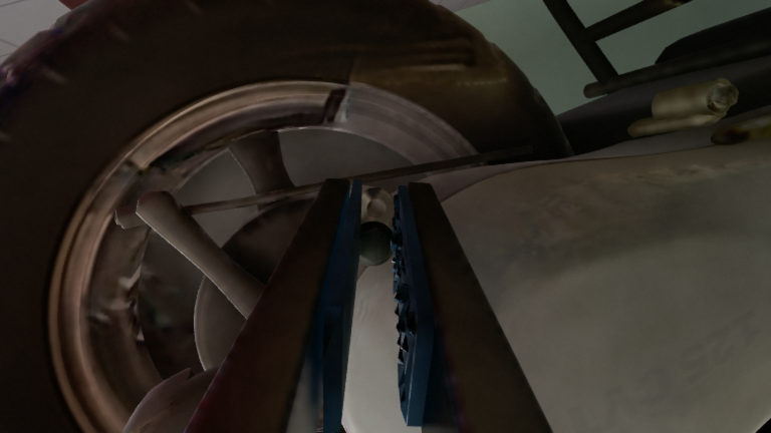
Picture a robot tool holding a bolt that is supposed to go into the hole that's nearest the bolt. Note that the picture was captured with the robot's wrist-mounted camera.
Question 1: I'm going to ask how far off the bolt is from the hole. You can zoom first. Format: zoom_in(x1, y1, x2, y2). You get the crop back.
zoom_in(310, 170, 420, 280)
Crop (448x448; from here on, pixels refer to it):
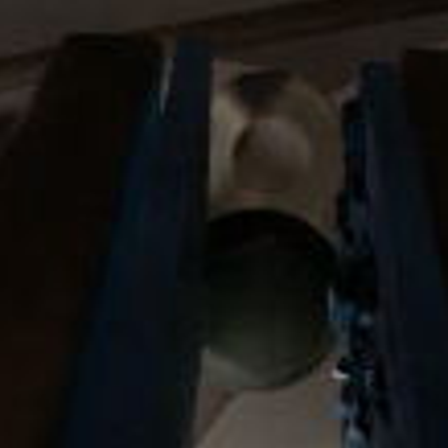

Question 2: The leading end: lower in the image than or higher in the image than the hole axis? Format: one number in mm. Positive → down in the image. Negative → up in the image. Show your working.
Leading end at (211, 234), hole at (270, 153)
Gap along the axis ≈ 5.9 mm
Pushed straight in, it lands at (198, 225)
Its miss has a component of 69.4 px down in the image
Scale that way ≈ 10.93 px/mm
Offset = 69.4 / 10.93 = 6.3 mm
Answer: 6.3

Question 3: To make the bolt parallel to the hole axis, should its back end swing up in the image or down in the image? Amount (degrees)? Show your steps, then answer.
Leading end at (211, 234)
30 mm back along its center line: (250, 289)
If it were straight, that would be at (297, 295)
The difference has a component of 7.7 px up in the image
At about 14.42 px/mm, that's 7.7 / 14.42 = 0.5 mm
Its back end leans asin(0.5 / 30) = 1° that way, so its leading end points down in the image
Answer: 1 degree down

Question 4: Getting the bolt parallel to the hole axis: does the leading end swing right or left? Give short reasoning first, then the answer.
Leading end at (211, 234)
30 mm back along its center line: (250, 289)
If it were straight, that would be at (297, 295)
The difference has a component of 46.5 px left
At about 14.24 px/mm, that's 46.5 / 14.24 = 3.3 mm
Its back end leans asin(3.3 / 30) = 6° that way, so its leading end points right
Answer: left
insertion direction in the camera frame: [-0.26, -0.11, 0.96]
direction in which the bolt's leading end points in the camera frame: [-0.15, -0.10, 0.98]
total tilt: 6 degrees
